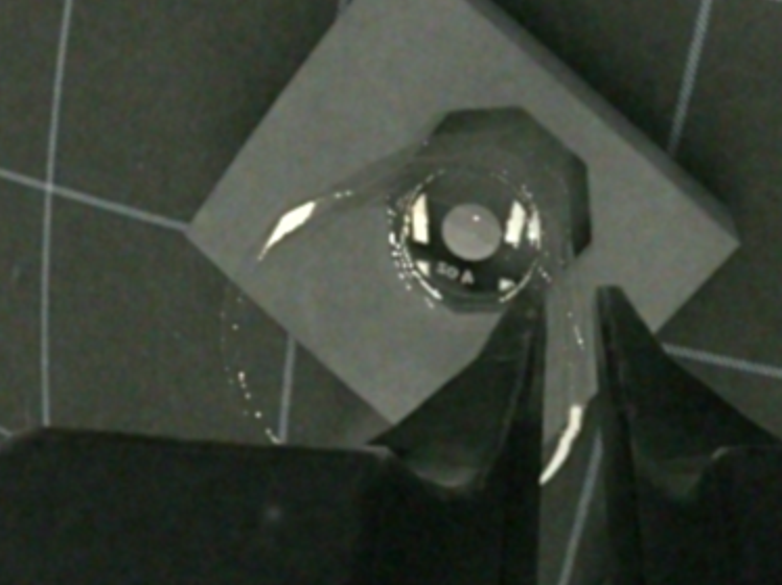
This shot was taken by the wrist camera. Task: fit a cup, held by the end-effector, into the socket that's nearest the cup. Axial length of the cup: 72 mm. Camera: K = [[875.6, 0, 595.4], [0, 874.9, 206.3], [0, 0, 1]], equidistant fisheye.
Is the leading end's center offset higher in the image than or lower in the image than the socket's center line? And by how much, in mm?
1.1 mm lower
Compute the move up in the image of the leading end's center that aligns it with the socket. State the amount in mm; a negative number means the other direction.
+1.1
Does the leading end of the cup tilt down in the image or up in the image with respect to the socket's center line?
up
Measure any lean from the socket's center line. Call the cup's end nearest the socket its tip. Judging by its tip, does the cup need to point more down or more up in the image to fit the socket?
down
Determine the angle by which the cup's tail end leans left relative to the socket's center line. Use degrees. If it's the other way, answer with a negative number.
-1
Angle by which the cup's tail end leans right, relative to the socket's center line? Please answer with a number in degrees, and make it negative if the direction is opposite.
+1
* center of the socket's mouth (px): [485, 213]
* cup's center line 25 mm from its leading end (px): [454, 263]
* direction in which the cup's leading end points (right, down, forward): [0.07, -0.33, 0.94]
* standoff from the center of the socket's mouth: 5.9 mm
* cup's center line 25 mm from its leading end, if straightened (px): [452, 246]
